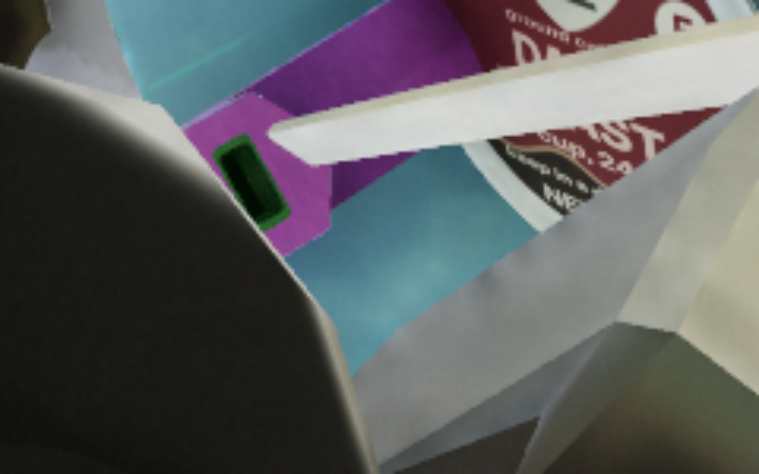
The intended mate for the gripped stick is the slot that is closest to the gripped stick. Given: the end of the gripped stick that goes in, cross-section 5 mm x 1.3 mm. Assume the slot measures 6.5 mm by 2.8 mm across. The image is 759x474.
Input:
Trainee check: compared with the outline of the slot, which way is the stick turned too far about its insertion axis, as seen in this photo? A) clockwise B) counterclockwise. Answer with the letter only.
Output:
B
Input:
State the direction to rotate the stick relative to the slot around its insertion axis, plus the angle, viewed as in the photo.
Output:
clockwise, 27°
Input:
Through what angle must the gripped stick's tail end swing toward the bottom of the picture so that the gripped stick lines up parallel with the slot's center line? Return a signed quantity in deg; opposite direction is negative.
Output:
-1
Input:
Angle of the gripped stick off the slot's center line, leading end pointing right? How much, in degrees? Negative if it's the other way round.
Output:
-2
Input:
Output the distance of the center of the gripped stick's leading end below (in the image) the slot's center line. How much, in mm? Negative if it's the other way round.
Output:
-3.1
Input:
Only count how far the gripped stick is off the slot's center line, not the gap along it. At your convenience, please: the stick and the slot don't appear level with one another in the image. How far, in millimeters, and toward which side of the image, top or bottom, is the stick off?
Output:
Toward the top, 3.1 mm
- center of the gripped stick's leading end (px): (293, 144)
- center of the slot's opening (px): (251, 183)
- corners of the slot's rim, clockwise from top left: (217, 157), (247, 140), (286, 209), (256, 226)
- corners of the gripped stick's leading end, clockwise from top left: (273, 121), (322, 154), (314, 167), (264, 134)
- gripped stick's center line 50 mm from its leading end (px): (453, 117)
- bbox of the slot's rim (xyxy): [217, 140, 286, 226]
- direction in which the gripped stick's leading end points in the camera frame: [-0.38, 0.14, 0.92]
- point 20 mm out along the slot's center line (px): (294, 173)
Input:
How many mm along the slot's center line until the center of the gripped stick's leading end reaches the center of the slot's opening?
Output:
Unclear when looking along the axis: probably 0 to 12 mm. A look from the side would settle it.
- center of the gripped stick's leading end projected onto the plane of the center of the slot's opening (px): (288, 146)
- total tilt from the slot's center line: 2°
